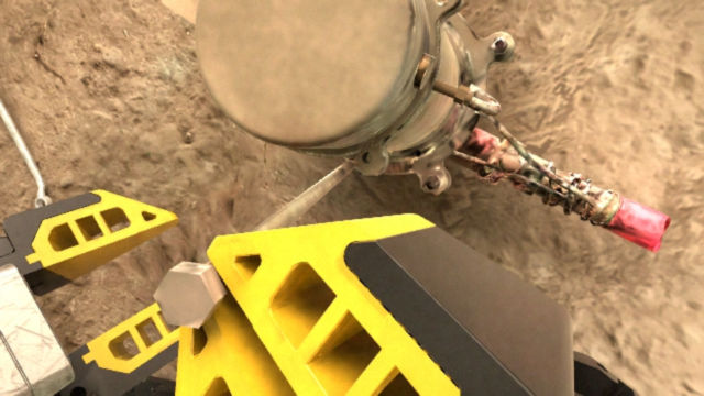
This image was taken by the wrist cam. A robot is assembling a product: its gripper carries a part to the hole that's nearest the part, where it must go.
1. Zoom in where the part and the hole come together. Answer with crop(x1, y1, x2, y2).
crop(300, 110, 420, 230)
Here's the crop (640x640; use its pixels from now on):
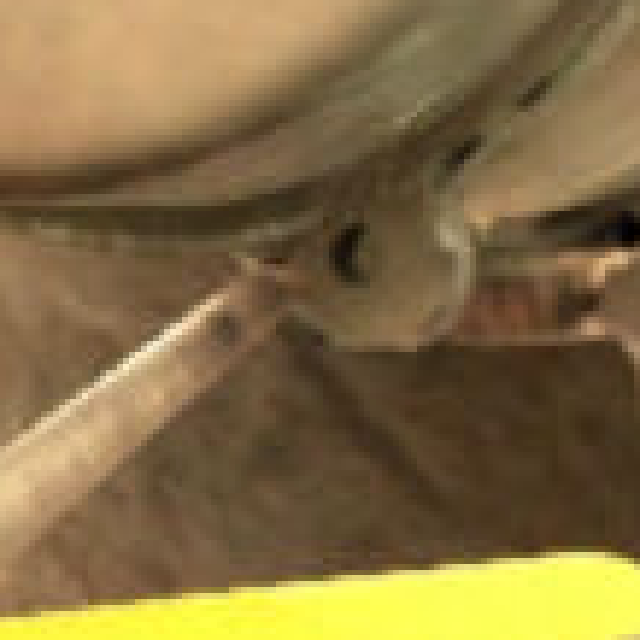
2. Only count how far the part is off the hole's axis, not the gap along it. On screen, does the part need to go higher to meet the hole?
Yes
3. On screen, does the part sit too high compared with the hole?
No
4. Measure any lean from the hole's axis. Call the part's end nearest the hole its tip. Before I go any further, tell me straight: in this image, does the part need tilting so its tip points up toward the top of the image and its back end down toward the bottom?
No
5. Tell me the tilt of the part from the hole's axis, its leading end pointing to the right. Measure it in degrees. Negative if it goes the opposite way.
-7
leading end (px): (279, 284)
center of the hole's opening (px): (359, 256)
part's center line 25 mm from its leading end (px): (235, 319)
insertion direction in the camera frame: [0.27, -0.10, 0.96]
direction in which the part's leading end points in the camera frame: [0.15, -0.19, 0.97]
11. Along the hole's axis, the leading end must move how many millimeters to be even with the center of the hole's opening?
Hard to tell from nearly end-on: about 0 to 27 mm. A look from the side would help.
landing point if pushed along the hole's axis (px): (289, 283)
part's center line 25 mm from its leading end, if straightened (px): (200, 294)
